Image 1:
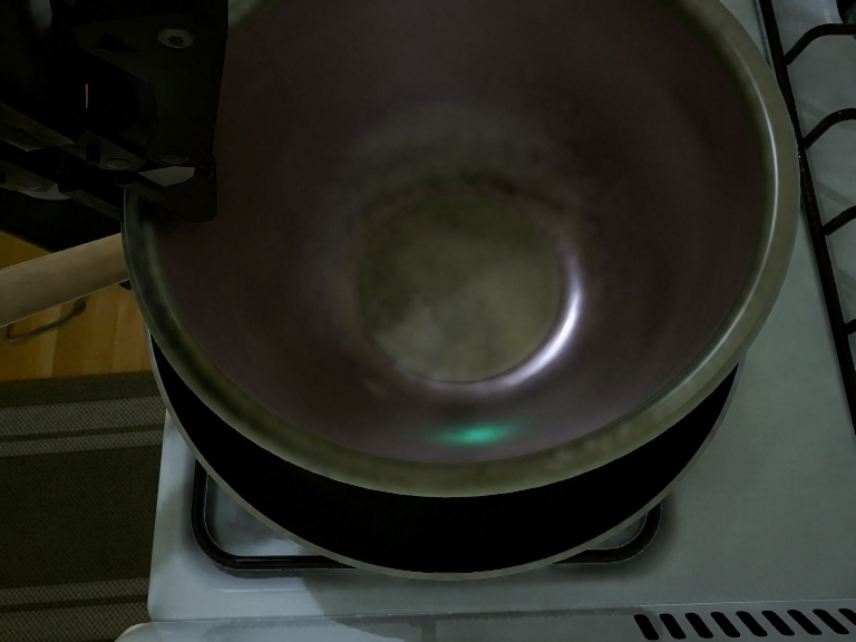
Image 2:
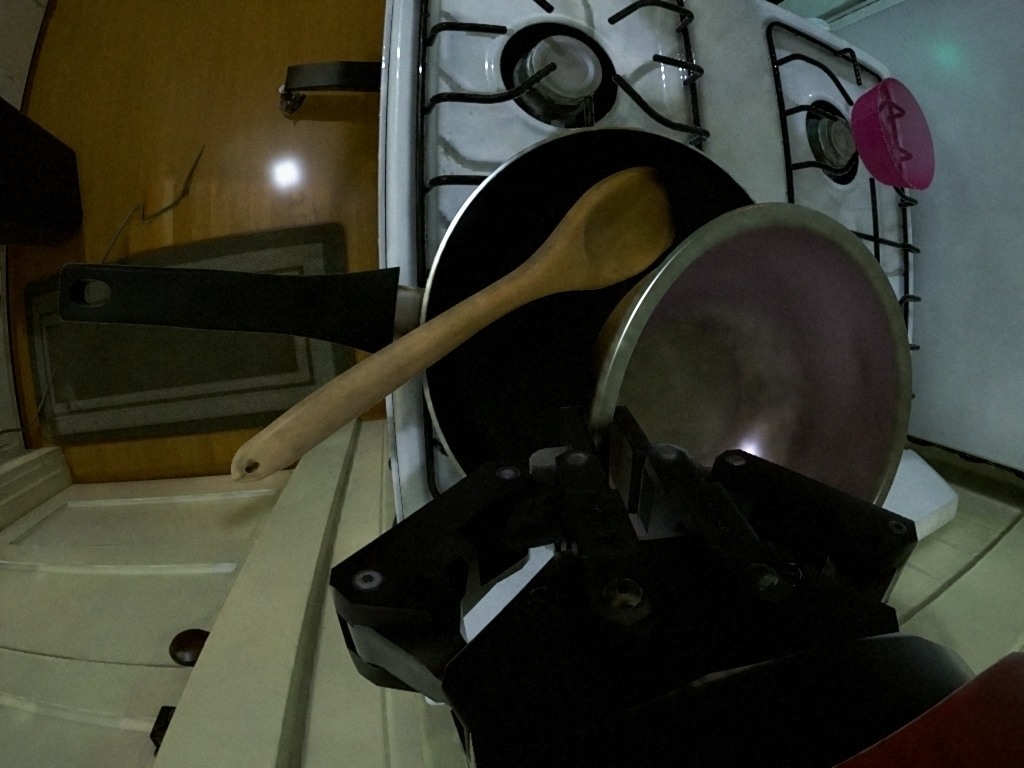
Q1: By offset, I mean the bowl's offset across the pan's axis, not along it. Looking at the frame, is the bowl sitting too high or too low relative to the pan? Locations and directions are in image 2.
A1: Too low

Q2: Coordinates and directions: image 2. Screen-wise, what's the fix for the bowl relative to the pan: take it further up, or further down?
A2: Take it further up on the screen.

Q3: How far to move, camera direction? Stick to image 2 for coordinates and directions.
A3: 9.7 mm toward the camera.

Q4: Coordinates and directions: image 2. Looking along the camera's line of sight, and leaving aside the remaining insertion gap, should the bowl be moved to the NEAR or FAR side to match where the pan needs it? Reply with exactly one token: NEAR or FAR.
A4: NEAR

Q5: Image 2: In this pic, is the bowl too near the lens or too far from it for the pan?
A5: Too far

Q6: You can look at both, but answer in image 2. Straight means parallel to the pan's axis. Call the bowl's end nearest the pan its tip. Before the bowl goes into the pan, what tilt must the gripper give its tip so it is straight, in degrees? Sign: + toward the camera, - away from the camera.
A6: +3°

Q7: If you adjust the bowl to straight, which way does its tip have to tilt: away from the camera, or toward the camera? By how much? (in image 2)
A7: Toward the camera, 3 degrees
